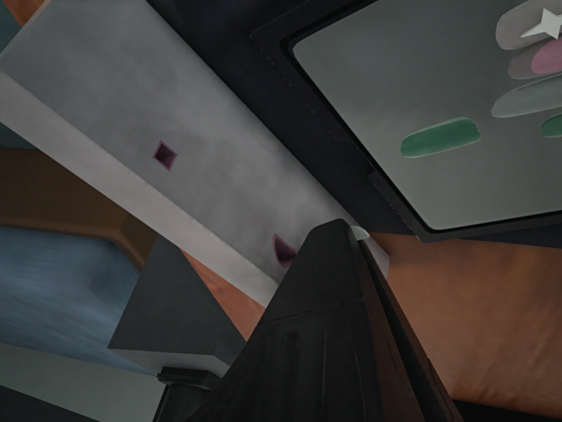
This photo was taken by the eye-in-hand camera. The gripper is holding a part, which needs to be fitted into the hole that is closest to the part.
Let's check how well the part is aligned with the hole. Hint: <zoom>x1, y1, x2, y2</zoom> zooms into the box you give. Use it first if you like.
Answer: <zoom>240, 180, 390, 330</zoom>
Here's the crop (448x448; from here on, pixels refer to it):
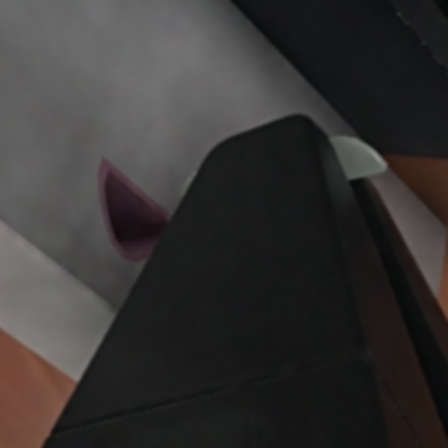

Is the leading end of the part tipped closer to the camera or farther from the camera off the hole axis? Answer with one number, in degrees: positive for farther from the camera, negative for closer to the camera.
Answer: 0

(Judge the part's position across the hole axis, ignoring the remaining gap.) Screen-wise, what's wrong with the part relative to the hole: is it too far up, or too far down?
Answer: It's too far up on the screen.

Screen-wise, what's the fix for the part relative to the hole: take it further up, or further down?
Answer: Take it further down on the screen.

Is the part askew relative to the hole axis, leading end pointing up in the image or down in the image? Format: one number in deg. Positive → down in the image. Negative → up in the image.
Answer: 1

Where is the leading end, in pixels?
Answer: [185, 195]

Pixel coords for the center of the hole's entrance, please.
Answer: [131, 222]

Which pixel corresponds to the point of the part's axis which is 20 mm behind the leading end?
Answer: [362, 162]

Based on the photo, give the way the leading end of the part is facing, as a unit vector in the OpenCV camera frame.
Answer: [-0.76, 0.19, 0.62]

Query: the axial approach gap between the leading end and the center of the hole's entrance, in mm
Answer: 7.4 mm

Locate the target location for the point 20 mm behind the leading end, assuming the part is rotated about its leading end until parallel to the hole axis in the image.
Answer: [362, 165]

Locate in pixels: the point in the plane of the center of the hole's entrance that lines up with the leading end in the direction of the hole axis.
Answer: [128, 205]

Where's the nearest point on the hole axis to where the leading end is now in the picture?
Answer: [189, 213]
